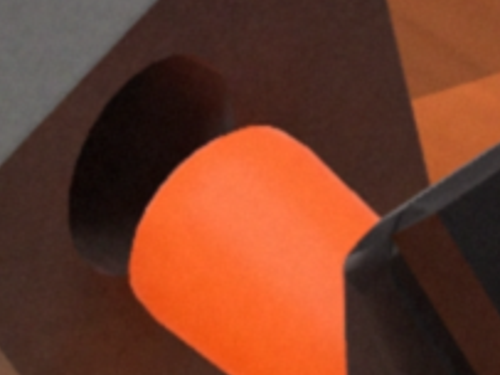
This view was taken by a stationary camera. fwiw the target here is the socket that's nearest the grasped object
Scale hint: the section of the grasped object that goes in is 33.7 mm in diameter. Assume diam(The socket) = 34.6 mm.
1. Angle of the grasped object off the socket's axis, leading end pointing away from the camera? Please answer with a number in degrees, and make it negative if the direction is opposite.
-4
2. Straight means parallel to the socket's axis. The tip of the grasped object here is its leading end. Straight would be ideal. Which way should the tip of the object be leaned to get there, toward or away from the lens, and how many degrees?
Away from the lens, 4°
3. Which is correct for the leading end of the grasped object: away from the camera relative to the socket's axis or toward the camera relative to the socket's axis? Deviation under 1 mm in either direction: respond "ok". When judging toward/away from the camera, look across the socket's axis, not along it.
away
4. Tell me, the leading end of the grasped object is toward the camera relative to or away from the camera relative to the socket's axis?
away
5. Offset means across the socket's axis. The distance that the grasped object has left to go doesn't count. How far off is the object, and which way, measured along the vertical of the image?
2.1 mm toward the bottom
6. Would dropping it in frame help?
No
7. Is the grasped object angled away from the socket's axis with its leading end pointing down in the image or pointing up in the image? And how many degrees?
up, 11 deg
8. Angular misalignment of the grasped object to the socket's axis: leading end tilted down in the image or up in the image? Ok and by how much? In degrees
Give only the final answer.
up, 11 deg
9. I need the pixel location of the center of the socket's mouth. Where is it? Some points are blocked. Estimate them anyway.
[155, 167]
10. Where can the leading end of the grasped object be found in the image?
[203, 209]
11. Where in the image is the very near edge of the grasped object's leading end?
[154, 185]
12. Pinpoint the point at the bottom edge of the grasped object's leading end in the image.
[140, 290]
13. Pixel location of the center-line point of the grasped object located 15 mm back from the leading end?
[271, 268]
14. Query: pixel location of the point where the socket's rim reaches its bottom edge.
[99, 273]
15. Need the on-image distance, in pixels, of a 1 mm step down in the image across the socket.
6.9
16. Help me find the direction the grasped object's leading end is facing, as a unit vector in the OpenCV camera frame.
[-0.68, -0.60, 0.42]
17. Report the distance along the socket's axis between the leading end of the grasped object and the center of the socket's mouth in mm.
4.1 mm
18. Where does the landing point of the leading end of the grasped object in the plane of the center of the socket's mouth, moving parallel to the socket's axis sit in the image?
[183, 198]
